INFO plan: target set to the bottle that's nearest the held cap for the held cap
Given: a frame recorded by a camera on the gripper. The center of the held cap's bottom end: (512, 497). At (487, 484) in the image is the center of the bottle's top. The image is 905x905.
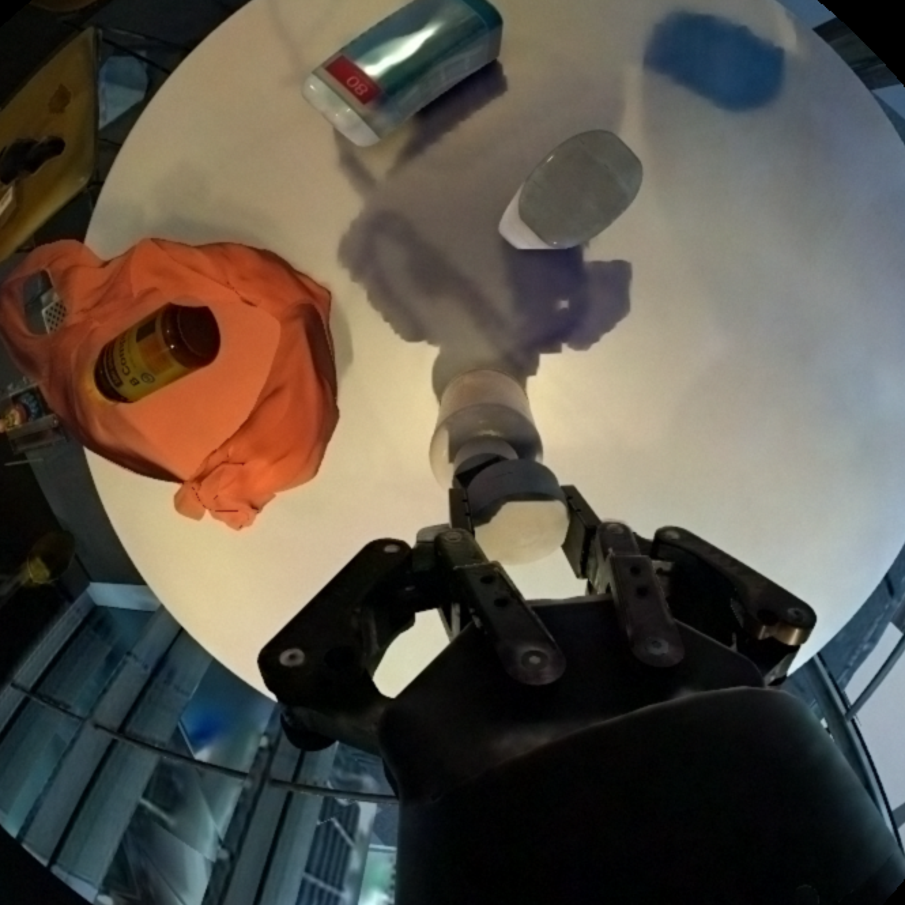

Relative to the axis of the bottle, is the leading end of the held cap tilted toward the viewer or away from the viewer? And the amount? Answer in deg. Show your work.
If it were straight, the held cap would be seen about 33° from end-on
It's seen about 43° from end-on
Its rear end leans 43 - 33 = 10° away from the viewer, so its leading end points toward the viewer
=> Toward, 10°
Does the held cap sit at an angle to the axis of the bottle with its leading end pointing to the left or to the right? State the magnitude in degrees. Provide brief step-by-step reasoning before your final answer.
Leading end at (512, 497)
10 mm back along its center line: (516, 515)
If it were straight, that would be at (514, 511)
The difference has a component of 1.9 px to the right
At about 2.62 px/mm, that's 1.9 / 2.62 = 0.7 mm
Its rear end leans asin(0.7 / 10) = 4° that way, so its leading end points to the left
=> Left, 4°
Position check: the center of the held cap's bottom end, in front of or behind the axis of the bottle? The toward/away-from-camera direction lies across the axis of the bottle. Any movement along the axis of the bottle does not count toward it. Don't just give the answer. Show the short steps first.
Leading end at (512, 497), bottle at (487, 484)
Gap along the axis ≈ 19.0 mm
Pushed straight on, it lands at (510, 473)
Its miss has a component of 8.9 px toward the viewer
Scale that way ≈ 1.97 px/mm
Offset = 8.9 / 1.97 = 4.5 mm
=> In front
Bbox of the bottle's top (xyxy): [452, 453, 522, 513]
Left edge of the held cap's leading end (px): (465, 503)
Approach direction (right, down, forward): [0.11, -0.51, 0.85]
